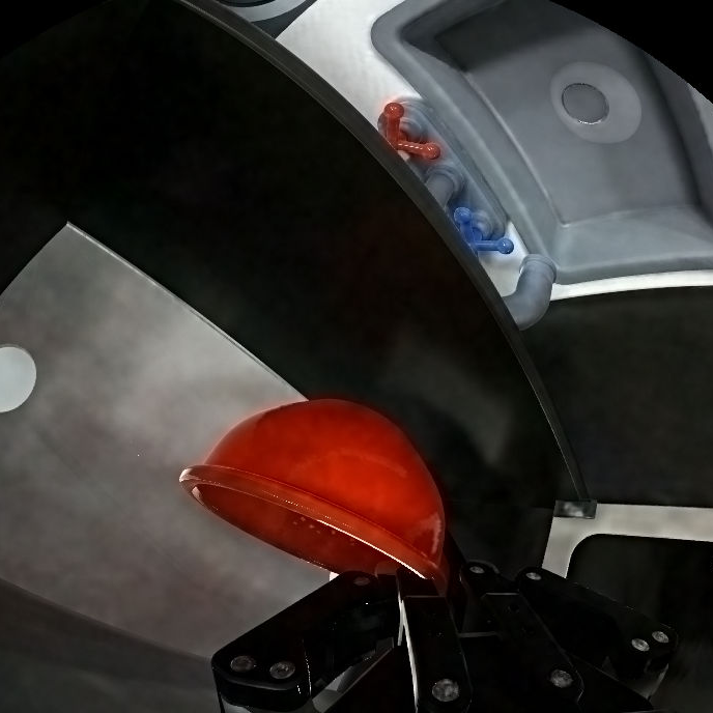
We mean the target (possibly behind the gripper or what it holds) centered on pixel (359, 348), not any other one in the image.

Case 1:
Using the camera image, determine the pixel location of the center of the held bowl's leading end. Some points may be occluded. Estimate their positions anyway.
[357, 432]
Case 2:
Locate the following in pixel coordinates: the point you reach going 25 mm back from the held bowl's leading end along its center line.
[334, 484]
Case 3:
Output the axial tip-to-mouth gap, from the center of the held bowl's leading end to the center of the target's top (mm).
30.7
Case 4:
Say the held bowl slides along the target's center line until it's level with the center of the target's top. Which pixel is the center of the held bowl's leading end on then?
[381, 378]
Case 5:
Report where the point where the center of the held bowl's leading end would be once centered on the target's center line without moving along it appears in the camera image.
[331, 404]
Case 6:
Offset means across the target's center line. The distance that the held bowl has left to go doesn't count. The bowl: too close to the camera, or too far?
Too far
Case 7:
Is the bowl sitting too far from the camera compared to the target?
Yes
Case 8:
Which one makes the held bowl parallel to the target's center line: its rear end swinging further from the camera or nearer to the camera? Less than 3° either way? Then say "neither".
neither
